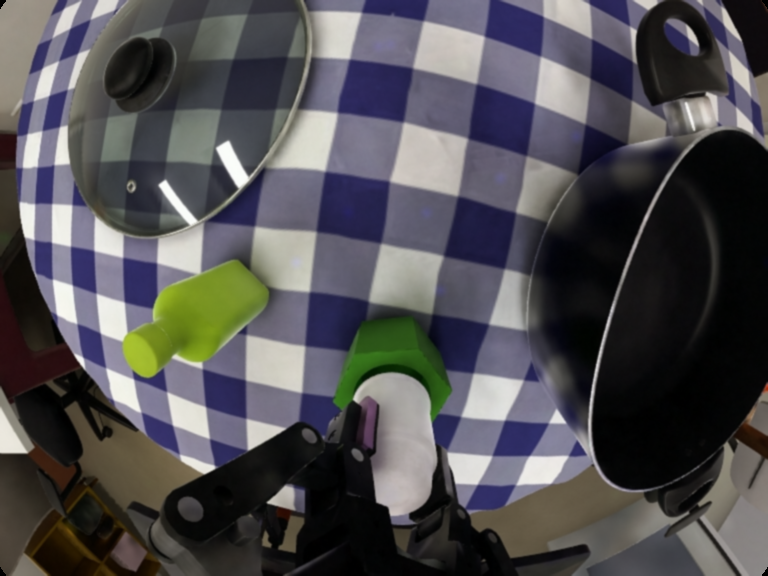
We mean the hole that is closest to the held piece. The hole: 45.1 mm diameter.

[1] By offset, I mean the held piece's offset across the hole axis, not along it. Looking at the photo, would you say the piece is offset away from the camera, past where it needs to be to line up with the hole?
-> Yes
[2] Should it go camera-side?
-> Yes.
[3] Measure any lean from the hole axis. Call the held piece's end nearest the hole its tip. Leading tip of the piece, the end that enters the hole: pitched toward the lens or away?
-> Away
